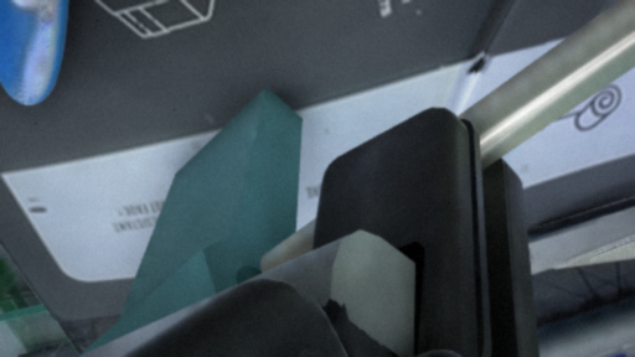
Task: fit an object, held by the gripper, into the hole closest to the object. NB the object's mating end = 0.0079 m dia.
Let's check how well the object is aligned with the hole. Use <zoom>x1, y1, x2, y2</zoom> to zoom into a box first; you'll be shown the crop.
<zoom>210, 200, 340, 330</zoom>
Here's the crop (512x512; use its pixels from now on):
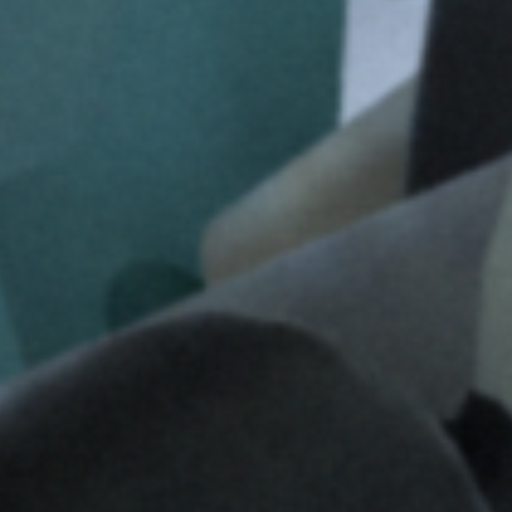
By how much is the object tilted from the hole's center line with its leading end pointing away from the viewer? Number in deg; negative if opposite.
-4.0
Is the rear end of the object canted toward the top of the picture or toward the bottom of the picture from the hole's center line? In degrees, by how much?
3.3° down
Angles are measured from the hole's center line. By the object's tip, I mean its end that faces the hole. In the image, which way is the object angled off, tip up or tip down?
Tip up
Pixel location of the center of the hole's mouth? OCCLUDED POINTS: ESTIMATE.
(197,362)
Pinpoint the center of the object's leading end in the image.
(256,313)
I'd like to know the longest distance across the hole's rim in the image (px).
246
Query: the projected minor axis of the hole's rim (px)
132
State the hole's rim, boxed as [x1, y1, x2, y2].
[104, 258, 287, 470]
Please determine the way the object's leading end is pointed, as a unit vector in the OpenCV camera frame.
[-0.76, 0.56, 0.33]
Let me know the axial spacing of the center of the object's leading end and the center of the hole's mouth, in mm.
3.2
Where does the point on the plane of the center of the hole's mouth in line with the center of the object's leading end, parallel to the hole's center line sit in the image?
(200,358)
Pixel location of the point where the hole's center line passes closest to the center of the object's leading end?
(254,318)
